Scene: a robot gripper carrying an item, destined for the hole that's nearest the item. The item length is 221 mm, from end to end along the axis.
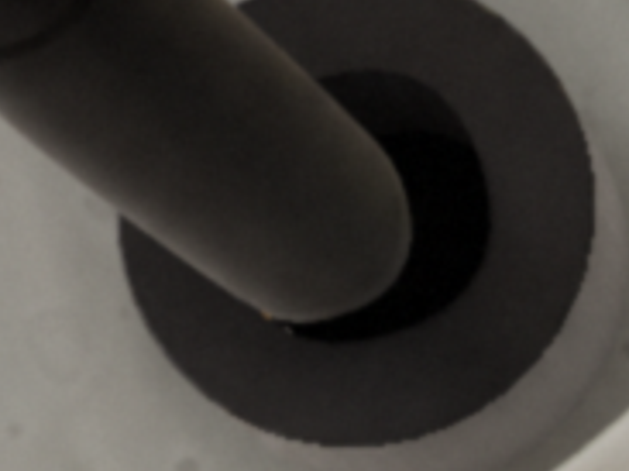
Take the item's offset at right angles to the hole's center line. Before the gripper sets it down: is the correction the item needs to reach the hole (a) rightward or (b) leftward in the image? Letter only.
a
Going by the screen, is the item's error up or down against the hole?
The error is down on the screen.
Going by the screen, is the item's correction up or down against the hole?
The correction is up on the screen.
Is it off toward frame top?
No
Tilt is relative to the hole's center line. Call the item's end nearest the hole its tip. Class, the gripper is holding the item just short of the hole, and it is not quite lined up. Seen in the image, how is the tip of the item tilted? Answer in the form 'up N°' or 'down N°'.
down 3°
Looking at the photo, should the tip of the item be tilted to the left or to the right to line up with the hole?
To the left.
